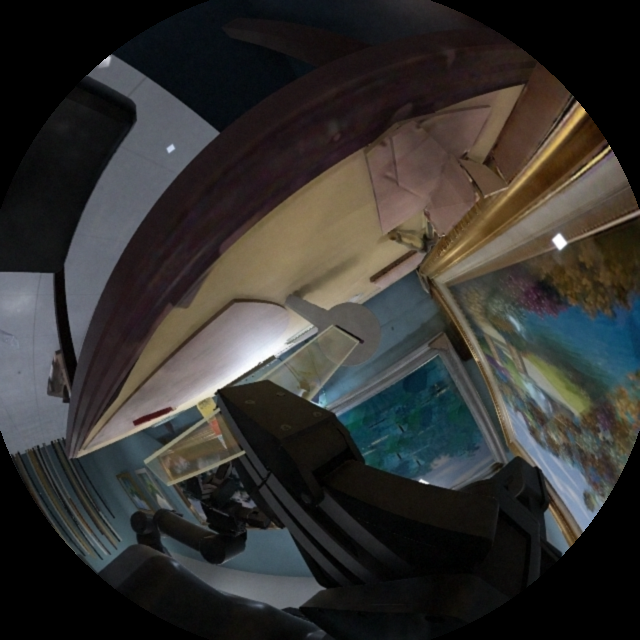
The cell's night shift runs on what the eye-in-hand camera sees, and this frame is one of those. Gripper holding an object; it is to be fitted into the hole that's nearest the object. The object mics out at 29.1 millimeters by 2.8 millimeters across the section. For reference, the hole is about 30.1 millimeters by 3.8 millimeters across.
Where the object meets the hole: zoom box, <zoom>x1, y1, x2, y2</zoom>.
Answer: <zoom>260, 270, 380, 390</zoom>
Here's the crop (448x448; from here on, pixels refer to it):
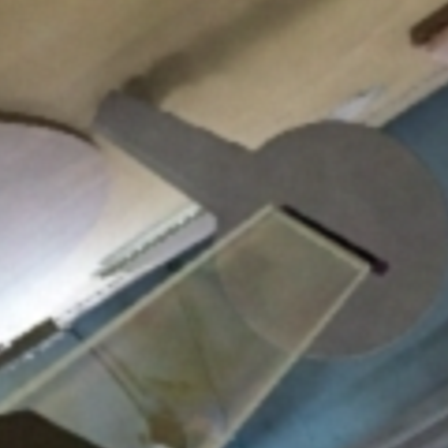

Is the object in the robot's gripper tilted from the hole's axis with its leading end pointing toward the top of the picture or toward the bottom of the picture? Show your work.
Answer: Leading end at [320, 237]
50 mm back along its center line: [250, 306]
If it were straight, that would be at [310, 244]
The difference has a component of 63.5 px toward the bottom of the picture
At about 5.26 px/mm, that's 63.5 / 5.26 = 12.1 mm
Its rear end leans asin(12.1 / 50) = 14° that way, so its leading end points toward the top of the picture
=> Up

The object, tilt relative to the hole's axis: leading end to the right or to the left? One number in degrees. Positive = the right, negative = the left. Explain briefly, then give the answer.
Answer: Leading end at [320, 237]
50 mm back along its center line: [250, 306]
If it were straight, that would be at [310, 244]
The difference has a component of 60.4 px to the left
At about 5.26 px/mm, that's 60.4 / 5.26 = 11.5 mm
Its rear end leans asin(11.5 / 50) = 13° that way, so its leading end points to the right
=> 13

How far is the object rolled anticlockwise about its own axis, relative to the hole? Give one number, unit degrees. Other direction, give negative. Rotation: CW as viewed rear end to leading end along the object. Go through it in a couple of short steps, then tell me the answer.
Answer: Across its leading end, its midline runs from [272, 207] to [370, 268]
Matched to the hole, that would run from [271, 208] to [370, 267]
So it's rolled about 1° clockwise
=> -1

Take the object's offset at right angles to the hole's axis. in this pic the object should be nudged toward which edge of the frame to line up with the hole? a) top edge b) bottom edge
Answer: b

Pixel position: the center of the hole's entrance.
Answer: [333, 240]

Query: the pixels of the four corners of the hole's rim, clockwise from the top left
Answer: [290, 208], [382, 261], [375, 272], [283, 220]

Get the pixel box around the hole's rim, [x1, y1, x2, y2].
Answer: [283, 208, 382, 272]

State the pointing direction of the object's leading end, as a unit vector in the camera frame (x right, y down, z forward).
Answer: [0.37, -0.21, 0.91]

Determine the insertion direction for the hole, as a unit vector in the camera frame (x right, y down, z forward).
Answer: [0.15, 0.03, 0.99]

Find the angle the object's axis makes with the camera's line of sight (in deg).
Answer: 22°

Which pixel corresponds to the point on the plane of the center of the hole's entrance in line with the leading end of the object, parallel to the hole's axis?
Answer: [325, 234]
